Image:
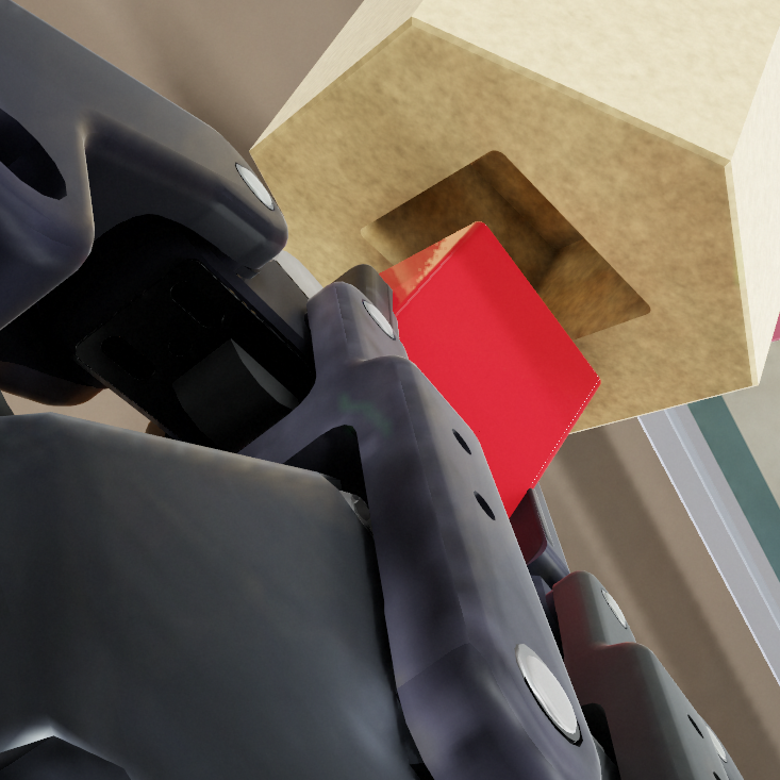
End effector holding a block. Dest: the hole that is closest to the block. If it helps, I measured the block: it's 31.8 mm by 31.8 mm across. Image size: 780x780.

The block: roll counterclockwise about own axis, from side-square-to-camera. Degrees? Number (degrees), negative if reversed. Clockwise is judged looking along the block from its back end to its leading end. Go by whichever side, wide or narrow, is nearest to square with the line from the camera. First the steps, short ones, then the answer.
Across its leading end, its midline runs from x=415, y=253 to x=533, y=406
Square to the camera, that would run from x=398, y=268 to x=553, y=394
So it's rolled about 20° clockwise
So: -20
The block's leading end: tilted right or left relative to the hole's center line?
Right
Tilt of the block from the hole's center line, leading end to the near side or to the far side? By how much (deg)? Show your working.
If it were straight, the block would be seen about 55° from end-on
It's seen about 49° from end-on
Its back end leans 55 - 49 = 6° to the near side, so its leading end points to the far side
So: Far side, 6°
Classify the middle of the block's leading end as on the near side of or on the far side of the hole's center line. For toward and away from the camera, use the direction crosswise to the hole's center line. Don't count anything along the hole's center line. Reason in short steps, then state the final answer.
Leading end at x=476, y=331, hole at x=500, y=269
Gap along the axis ≈ 7.7 mm
Pushed straight in, it lands at x=493, y=297
Its miss has a component of 27.2 px to the far side
Scale that way ≈ 3.83 px/mm
Offset = 27.2 / 3.83 = 7.1 mm
So: Far side
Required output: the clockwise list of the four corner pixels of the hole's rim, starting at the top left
x=356, y=231, x=497, y=147, x=654, y=311, x=502, y=365
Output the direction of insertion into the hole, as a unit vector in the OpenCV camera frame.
[0.37, -0.76, 0.54]
